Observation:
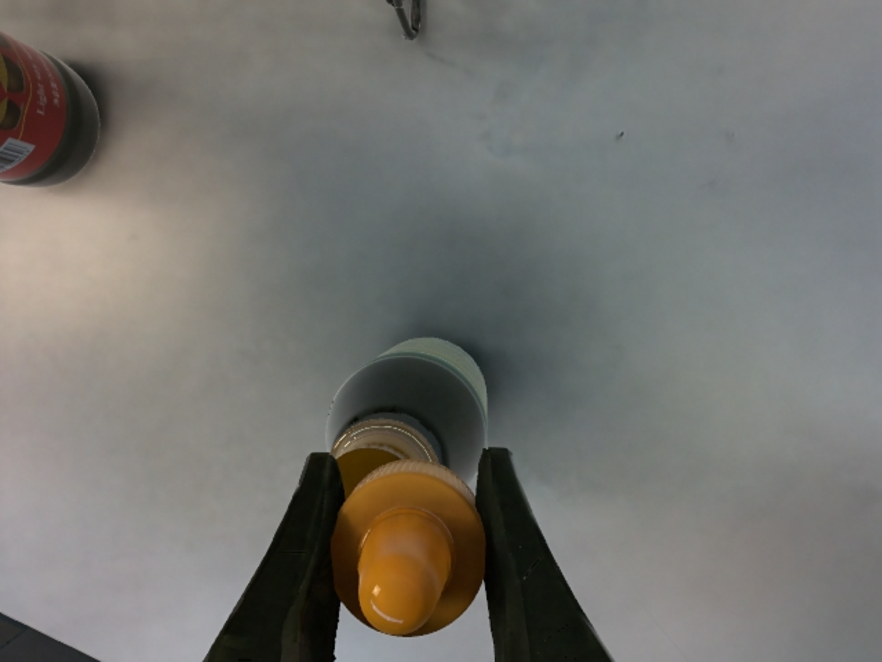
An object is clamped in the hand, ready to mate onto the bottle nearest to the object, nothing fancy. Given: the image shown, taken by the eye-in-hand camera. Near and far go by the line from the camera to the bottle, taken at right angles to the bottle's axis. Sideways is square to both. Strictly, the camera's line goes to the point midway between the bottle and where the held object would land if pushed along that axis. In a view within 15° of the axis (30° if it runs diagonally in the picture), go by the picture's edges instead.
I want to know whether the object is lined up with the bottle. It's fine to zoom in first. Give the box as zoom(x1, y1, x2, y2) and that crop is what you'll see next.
zoom(210, 352, 520, 662)
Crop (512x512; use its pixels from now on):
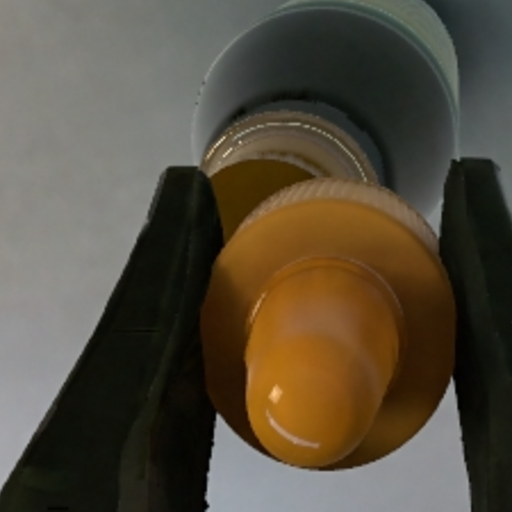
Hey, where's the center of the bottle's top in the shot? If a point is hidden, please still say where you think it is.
(264, 244)
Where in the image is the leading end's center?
(335, 297)
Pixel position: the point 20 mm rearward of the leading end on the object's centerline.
(325, 336)
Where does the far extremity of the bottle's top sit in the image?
(231, 322)
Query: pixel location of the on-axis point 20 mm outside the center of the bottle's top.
(234, 297)
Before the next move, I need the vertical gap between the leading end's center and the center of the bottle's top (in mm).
14.4
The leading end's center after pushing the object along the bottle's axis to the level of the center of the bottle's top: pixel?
(346, 258)
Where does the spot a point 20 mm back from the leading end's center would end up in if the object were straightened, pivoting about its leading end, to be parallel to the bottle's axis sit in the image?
(313, 366)
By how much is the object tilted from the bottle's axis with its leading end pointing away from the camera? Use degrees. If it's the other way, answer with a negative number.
10
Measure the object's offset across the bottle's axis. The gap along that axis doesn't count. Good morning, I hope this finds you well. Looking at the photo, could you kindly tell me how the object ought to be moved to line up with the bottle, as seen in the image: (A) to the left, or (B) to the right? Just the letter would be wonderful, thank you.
A
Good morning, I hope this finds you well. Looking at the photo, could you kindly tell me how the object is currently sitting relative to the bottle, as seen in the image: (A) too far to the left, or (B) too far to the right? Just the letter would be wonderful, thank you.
B
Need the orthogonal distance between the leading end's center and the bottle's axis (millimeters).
12.1
